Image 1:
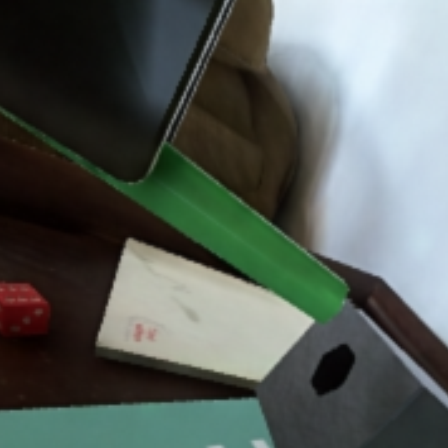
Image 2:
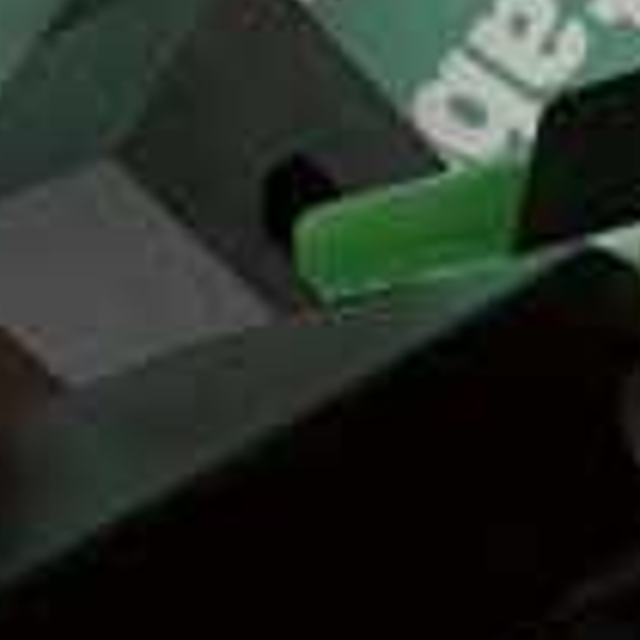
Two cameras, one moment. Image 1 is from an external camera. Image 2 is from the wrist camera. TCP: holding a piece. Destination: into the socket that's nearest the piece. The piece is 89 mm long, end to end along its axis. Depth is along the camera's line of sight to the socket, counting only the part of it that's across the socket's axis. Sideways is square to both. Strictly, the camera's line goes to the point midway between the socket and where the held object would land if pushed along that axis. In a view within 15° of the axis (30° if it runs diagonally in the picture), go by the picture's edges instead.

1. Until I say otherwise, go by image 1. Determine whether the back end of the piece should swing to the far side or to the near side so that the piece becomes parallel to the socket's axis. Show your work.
If it were straight, the piece would be seen about 61° from end-on
It's seen about 68° from end-on
Its back end leans 68 - 61 = 7° to the far side, so its leading end points to the near side
Answer: Near side
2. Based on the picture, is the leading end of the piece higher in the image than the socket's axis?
Yes
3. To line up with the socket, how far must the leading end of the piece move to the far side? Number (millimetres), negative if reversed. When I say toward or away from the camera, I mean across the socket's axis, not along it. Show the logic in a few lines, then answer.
Image 1: leading end at (333, 303), socket at (332, 369)
Image 2: leading end at (320, 253), socket at (303, 211)
Let g be the gap along the axis, d the offset away from image 1's camera, and s the offset downward in image 1
s ≈ -9.9 mm
In image 1 it looks 6.5 mm out along the axis: 0.83 g + 0.56 d + 0.04 s = 6.5
In image 2 it looks 4.2 mm across the axis (down is positive): 0.67 d - 0.74 s = 4.2
Solving: g = 11.5 mm, d = -4.7 mm
Answer: 4.7
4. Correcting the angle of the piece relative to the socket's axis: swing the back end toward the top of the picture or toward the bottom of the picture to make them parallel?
Up
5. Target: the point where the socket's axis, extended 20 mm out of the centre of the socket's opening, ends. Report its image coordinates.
(251, 310)
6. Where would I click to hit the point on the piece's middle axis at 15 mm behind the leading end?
(255, 246)
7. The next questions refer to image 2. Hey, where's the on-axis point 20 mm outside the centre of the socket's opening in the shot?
(439, 173)
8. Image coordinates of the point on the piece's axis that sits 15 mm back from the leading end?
(448, 221)
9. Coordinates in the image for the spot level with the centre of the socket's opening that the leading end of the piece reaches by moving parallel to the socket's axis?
(245, 271)
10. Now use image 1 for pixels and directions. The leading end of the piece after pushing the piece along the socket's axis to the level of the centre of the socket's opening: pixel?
(372, 339)
